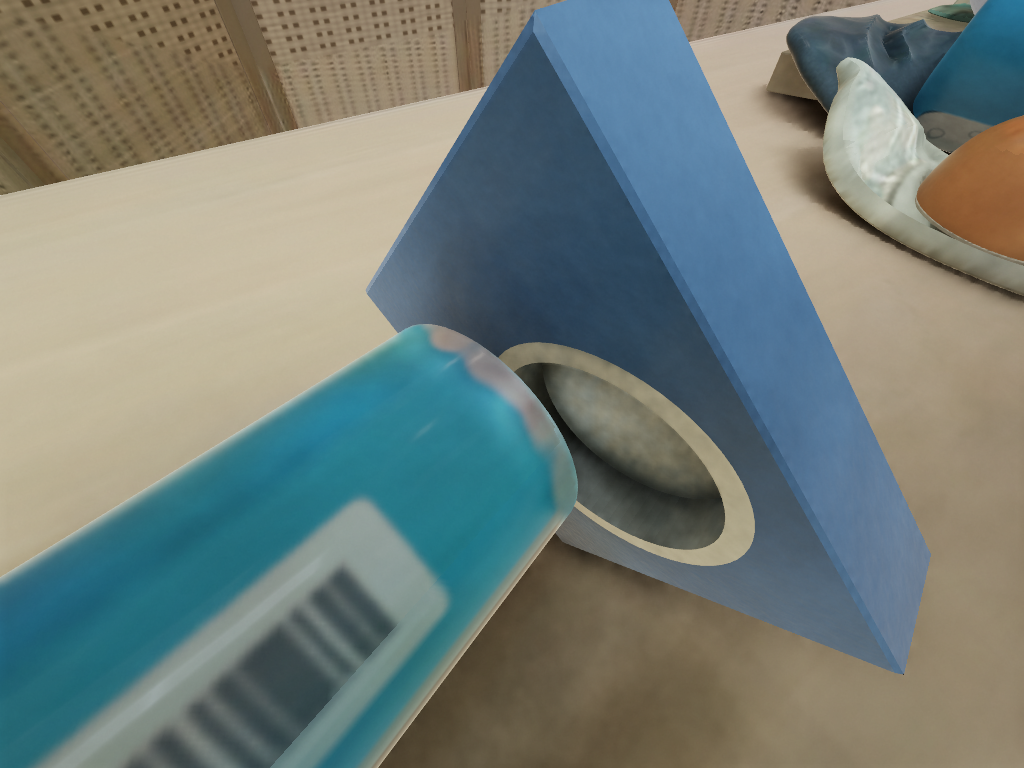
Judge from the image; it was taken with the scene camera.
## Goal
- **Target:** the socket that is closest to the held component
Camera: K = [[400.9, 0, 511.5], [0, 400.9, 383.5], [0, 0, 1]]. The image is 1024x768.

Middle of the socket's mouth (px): (596, 461)
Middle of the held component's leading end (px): (481, 425)
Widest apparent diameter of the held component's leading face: 244 px
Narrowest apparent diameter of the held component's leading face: 105 px
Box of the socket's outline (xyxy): [505, 363, 723, 549]
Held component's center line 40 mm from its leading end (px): (266, 620)
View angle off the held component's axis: 66°
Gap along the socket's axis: 11 mm
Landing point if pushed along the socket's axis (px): (519, 388)
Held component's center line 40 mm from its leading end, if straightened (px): (277, 622)
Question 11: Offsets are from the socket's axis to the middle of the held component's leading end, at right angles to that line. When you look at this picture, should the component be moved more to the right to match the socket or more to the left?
right
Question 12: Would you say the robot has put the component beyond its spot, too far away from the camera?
No
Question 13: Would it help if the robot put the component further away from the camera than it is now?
Yes
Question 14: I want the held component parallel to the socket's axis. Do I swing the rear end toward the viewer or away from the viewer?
Away
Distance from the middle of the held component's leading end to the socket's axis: 20 mm
